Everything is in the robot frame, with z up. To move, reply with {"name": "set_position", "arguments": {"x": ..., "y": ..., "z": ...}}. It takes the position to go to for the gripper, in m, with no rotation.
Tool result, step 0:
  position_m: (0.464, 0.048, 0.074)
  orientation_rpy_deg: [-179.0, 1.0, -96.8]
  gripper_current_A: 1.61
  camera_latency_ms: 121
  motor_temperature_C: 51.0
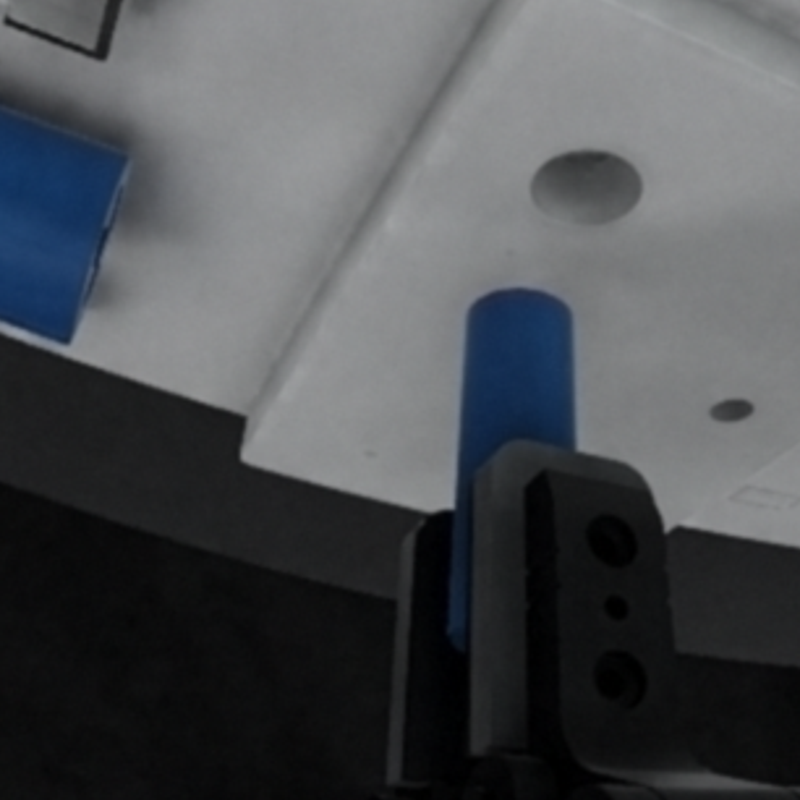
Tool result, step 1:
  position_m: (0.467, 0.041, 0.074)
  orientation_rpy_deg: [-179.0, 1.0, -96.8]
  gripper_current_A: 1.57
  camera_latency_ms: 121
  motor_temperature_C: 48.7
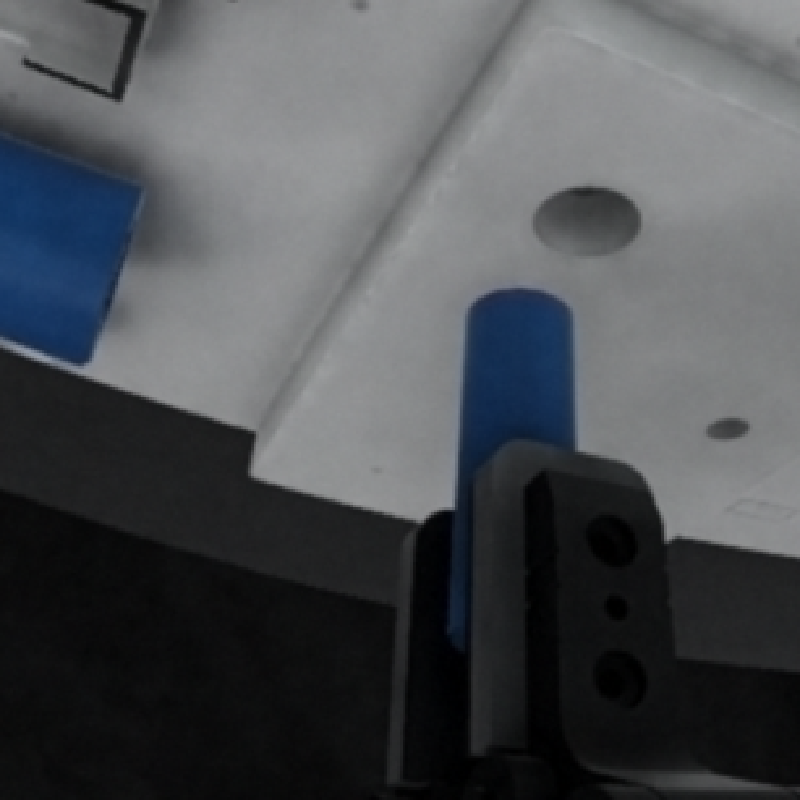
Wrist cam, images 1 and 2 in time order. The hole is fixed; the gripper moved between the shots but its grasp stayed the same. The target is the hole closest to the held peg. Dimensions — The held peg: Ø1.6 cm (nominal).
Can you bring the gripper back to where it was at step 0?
{"name": "set_position", "arguments": {"x": 0.464, "y": 0.048, "z": 0.074}}
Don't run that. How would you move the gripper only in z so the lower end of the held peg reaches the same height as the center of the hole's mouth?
{"name": "set_position", "arguments": {"x": 0.467, "y": 0.041, "z": 0.057}}
